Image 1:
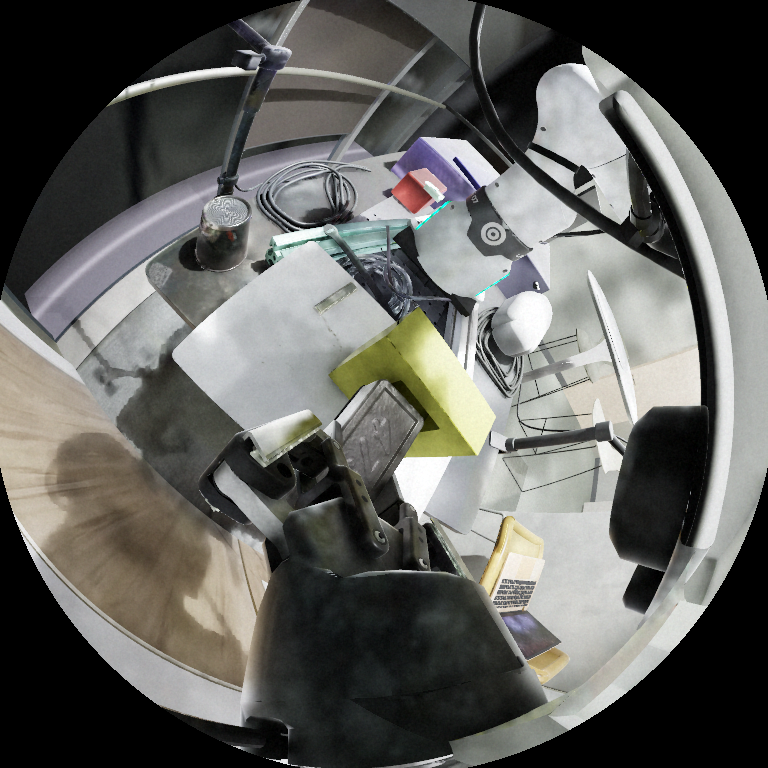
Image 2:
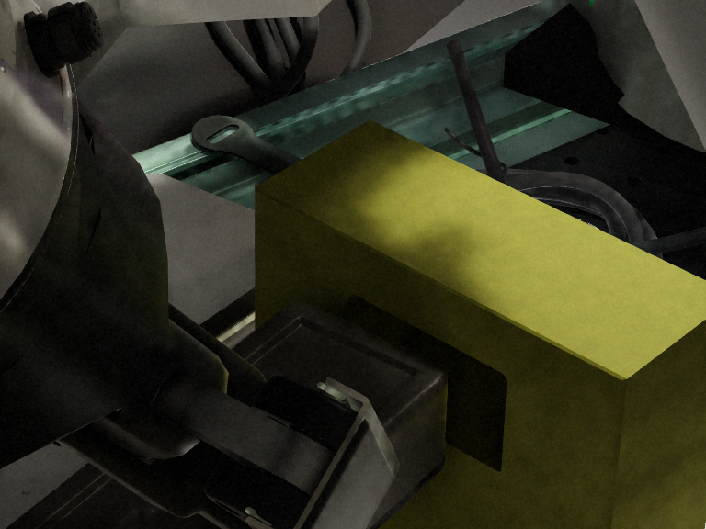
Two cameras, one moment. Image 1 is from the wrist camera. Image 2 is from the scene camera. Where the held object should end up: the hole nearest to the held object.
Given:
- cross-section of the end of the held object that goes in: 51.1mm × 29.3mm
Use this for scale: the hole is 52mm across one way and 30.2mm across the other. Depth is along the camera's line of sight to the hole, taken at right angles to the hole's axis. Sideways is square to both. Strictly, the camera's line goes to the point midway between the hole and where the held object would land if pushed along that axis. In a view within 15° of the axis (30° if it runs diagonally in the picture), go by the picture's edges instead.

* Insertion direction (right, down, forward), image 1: [0.56, -0.62, 0.55]
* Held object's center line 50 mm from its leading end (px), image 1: [359, 451]
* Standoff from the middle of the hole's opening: 4 mm
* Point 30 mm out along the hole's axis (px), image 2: [342, 436]
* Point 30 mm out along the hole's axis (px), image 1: [388, 435]
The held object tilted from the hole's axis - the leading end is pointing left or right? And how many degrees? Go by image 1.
Left, 4°
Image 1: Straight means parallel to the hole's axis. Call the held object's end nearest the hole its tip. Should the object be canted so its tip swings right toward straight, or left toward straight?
Right
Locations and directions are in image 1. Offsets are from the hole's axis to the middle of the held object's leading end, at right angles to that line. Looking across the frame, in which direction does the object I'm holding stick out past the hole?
To the left.
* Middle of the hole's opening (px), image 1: [409, 408]
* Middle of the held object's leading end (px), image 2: [374, 374]
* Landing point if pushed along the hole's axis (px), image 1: [397, 397]
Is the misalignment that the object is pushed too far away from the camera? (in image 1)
No
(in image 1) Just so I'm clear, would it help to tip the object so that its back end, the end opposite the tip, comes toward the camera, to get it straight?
Yes
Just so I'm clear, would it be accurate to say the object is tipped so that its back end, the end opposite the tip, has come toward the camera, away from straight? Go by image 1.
No
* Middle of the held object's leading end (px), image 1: [395, 400]
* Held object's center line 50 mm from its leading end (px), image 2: [251, 480]
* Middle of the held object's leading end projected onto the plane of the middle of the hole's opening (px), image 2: [384, 367]
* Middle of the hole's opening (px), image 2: [422, 380]
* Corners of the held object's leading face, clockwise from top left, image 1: [366, 384], [386, 375], [425, 417], [403, 420]
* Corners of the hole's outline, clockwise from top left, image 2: [345, 289], [507, 376], [500, 473], [343, 384]
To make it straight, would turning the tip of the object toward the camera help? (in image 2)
Yes
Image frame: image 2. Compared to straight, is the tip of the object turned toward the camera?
No
